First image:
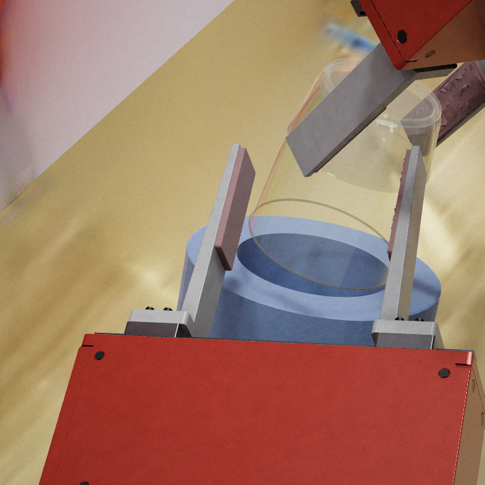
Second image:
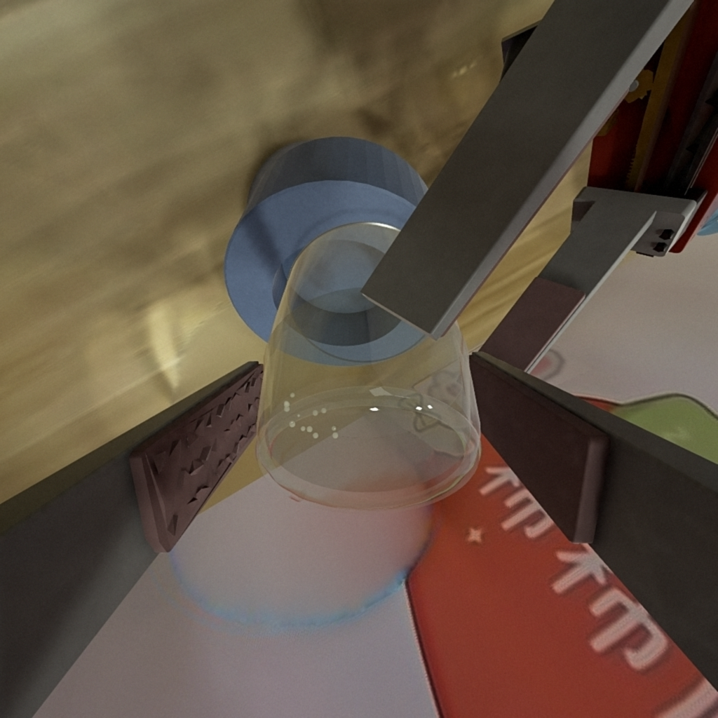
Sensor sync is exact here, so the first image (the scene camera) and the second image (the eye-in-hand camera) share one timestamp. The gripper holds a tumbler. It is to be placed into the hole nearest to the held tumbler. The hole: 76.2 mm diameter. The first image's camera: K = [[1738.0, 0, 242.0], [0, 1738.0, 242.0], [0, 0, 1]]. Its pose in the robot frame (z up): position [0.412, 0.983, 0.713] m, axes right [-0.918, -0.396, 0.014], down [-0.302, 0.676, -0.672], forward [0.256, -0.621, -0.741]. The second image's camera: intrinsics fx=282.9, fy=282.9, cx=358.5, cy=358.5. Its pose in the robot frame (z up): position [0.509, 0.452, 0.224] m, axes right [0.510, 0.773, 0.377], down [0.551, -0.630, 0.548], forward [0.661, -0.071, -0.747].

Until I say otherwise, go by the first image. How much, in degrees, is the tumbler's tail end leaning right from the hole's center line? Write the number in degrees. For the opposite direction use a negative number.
9

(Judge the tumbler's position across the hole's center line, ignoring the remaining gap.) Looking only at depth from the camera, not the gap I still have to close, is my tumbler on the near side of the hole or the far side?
It's on the near side.

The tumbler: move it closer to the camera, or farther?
Farther

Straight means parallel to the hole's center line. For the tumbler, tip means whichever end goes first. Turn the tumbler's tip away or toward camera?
toward

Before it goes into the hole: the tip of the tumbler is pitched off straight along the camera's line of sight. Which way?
Away from the lens

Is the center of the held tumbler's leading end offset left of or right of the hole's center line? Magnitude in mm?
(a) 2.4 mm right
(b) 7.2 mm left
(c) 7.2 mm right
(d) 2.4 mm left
a

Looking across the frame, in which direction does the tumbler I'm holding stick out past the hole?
To the right.
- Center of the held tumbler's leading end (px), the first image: (323, 244)
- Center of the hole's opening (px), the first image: (314, 263)
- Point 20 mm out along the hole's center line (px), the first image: (321, 225)
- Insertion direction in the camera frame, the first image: [-0.16, 0.92, 0.36]
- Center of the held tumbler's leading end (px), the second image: (364, 304)
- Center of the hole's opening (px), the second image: (341, 302)
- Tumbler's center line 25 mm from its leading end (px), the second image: (364, 334)
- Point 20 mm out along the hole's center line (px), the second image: (340, 328)
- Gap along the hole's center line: 18.6 mm
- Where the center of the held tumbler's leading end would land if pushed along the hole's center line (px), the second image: (363, 279)
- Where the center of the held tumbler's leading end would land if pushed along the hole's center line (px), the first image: (316, 280)
